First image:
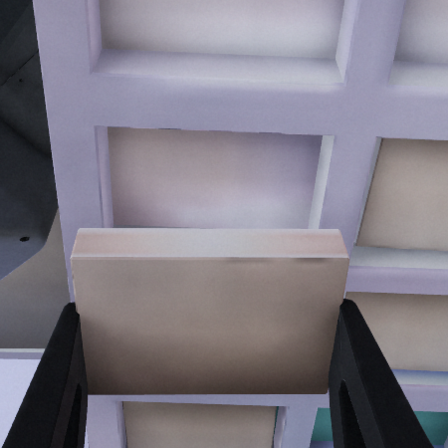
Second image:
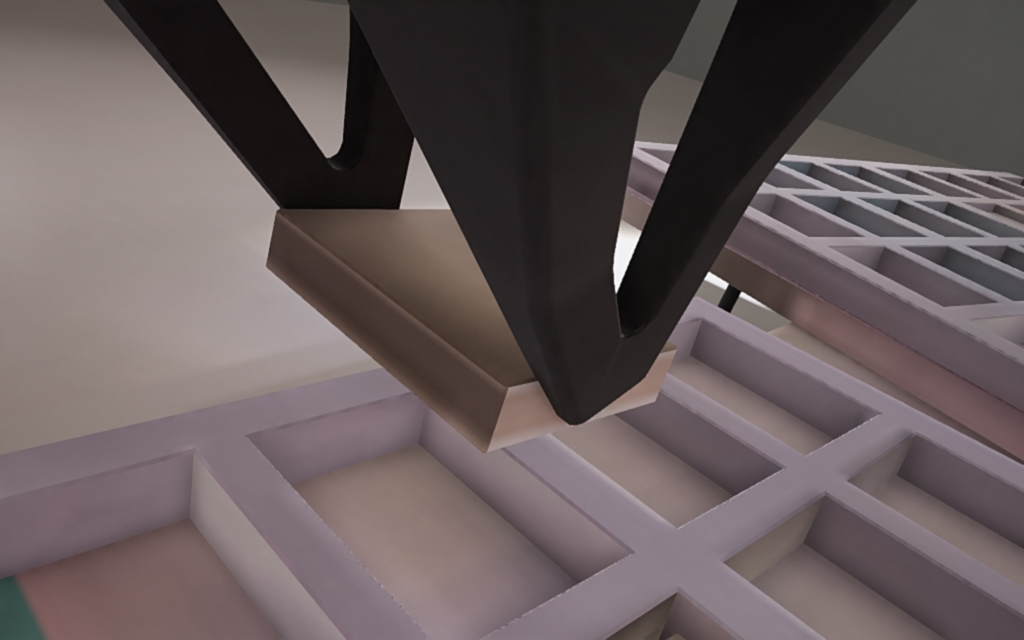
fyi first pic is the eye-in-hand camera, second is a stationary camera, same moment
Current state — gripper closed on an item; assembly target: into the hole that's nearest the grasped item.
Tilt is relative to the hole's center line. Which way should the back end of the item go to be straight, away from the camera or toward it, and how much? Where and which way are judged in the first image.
Away from the camera, 4 degrees.

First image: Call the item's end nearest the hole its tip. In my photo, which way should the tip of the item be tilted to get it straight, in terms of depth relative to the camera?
Toward the camera

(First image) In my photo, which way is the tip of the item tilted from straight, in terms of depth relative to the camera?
Away from the camera

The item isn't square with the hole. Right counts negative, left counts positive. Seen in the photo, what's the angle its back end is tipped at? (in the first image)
-2°

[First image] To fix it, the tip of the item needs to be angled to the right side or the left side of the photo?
It needs to be angled to the right side.

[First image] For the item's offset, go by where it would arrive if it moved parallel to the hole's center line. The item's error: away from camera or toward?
Away from the camera.

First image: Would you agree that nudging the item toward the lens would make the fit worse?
No

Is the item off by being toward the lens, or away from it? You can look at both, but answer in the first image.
Away from the lens, 2.4 mm.
